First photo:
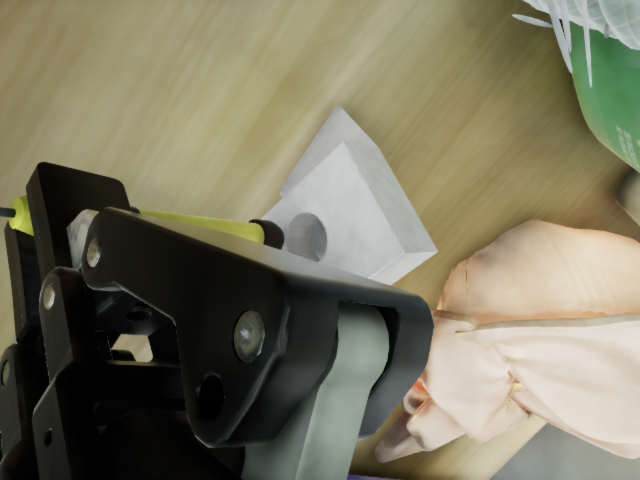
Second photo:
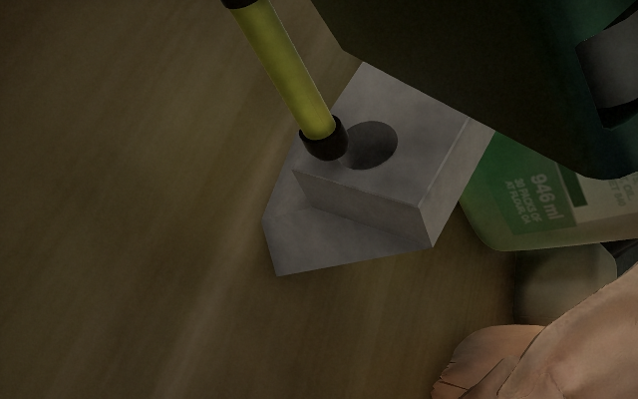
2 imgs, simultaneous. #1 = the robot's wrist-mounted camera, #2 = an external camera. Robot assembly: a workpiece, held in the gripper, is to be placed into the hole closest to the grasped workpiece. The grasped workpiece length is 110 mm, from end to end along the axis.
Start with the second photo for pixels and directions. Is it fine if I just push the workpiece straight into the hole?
No. Swing the workpiece's rear end 7° towards the camera, pivoting on its leading end. Shift the workpiece 9.6 mm right. Then guide it straight in.
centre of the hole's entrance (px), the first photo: x=306, y=239
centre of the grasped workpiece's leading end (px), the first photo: x=273, y=239
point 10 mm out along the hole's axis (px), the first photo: x=285, y=239
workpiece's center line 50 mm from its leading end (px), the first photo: x=151, y=220
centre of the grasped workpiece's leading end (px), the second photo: x=331, y=149
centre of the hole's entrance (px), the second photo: x=366, y=144
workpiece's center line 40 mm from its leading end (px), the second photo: x=280, y=31
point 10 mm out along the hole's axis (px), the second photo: x=357, y=122
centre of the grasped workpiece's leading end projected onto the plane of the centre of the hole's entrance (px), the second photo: x=336, y=161
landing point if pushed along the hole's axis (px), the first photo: x=284, y=239
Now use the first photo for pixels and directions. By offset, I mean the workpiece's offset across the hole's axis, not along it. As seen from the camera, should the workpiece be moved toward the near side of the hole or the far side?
near
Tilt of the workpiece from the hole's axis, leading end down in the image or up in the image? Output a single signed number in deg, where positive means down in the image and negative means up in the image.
+7
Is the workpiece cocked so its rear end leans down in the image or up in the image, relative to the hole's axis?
up
